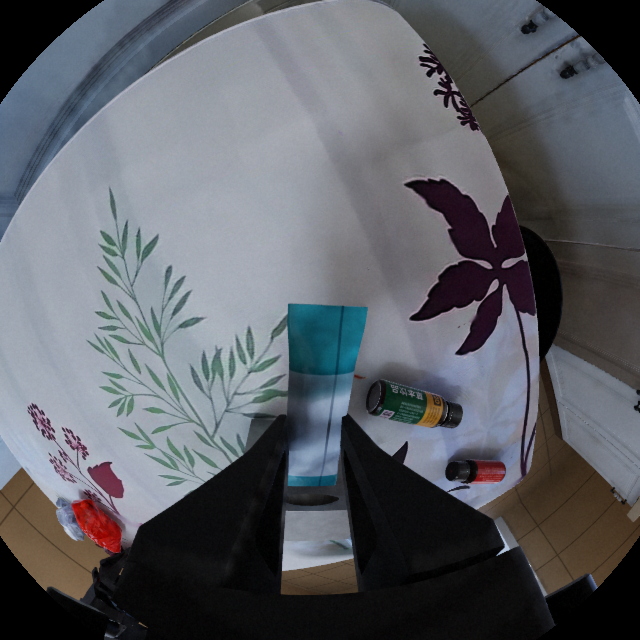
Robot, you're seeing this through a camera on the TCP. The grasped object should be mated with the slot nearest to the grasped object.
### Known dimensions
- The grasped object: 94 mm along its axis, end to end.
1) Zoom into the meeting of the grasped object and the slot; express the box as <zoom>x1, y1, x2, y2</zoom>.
<zoom>180, 250, 440, 510</zoom>
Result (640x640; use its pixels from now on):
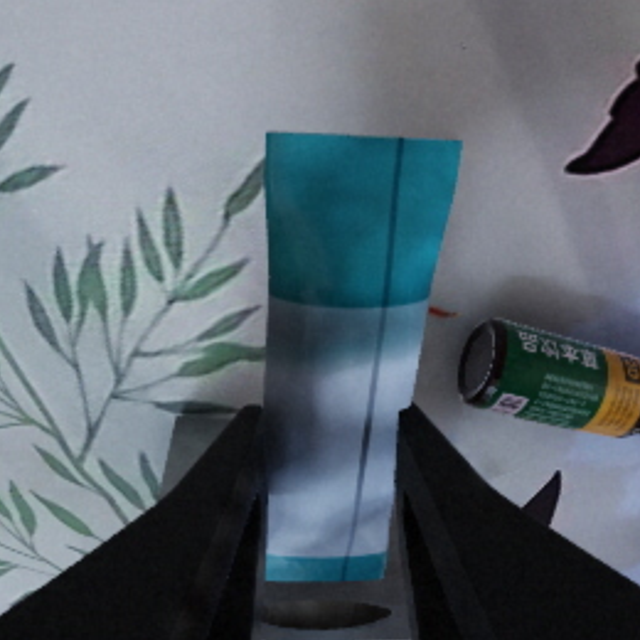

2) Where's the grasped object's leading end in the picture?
[320, 580]

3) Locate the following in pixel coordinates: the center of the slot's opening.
[319, 614]

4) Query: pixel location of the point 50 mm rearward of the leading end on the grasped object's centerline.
[339, 403]

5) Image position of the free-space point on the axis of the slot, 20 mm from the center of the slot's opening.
[325, 556]

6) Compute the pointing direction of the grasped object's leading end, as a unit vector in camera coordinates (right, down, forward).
[-0.08, 0.93, 0.35]

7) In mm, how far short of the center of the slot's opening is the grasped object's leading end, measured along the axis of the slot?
8.7 mm

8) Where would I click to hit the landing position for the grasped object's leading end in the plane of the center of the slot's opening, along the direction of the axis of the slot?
[317, 603]

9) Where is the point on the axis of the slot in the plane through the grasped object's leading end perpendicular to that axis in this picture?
[321, 590]

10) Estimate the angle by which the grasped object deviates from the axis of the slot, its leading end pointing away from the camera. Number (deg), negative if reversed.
5

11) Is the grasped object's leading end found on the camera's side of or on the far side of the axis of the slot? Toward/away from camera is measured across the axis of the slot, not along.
Far side
